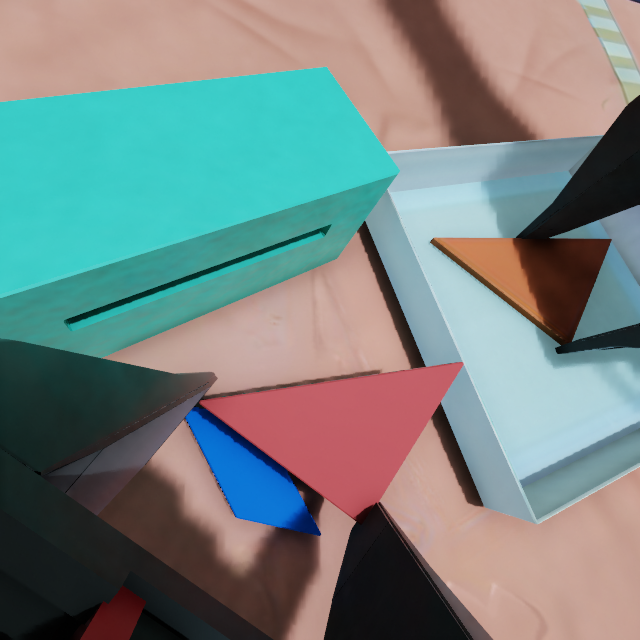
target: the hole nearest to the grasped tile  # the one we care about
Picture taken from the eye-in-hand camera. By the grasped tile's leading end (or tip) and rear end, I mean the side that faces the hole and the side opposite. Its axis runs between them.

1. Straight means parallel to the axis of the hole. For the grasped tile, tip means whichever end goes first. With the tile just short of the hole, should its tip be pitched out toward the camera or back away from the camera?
Back away from the camera
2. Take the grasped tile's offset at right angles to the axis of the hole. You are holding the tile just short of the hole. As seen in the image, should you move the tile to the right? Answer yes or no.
No
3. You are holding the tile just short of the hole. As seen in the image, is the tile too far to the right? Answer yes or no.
Yes
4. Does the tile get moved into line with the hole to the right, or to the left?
left
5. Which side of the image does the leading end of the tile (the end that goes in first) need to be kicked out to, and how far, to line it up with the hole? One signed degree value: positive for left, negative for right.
23°
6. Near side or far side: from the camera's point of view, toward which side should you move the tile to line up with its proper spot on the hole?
Near side
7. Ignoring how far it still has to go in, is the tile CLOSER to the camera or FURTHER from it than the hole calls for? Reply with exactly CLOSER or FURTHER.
FURTHER
